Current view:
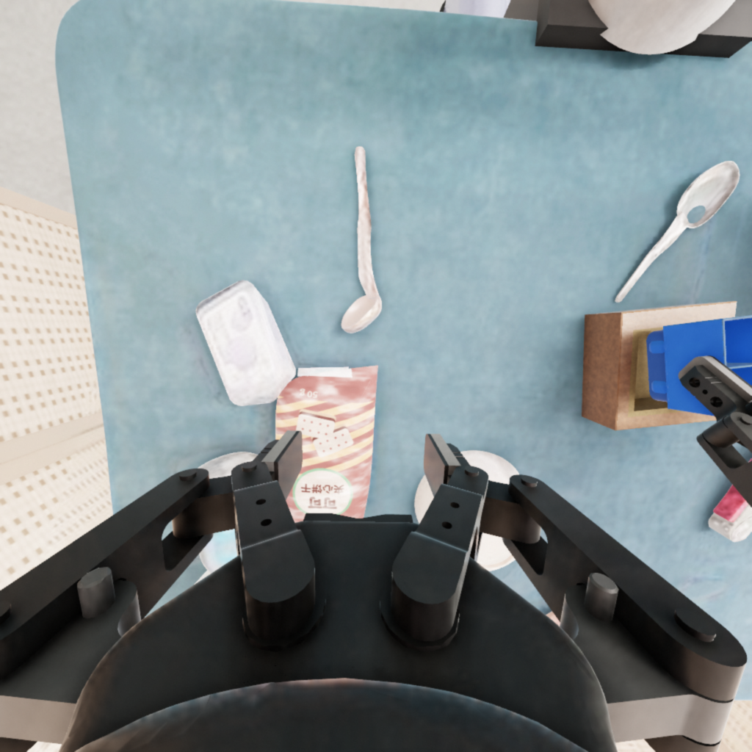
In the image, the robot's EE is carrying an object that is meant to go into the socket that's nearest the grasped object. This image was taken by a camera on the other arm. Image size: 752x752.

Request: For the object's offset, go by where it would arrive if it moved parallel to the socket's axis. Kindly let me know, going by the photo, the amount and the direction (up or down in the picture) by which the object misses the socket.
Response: Up, 7 mm
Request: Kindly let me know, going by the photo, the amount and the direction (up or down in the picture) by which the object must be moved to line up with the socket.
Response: Down, 7 mm
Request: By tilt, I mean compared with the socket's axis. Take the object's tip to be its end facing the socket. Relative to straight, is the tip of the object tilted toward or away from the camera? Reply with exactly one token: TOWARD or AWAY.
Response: AWAY
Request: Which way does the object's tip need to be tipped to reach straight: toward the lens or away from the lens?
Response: Toward the lens, by 3°.
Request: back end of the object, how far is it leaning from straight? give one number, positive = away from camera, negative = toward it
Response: -3°
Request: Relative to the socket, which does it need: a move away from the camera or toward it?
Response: away
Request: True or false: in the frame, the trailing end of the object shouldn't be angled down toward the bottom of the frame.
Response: False
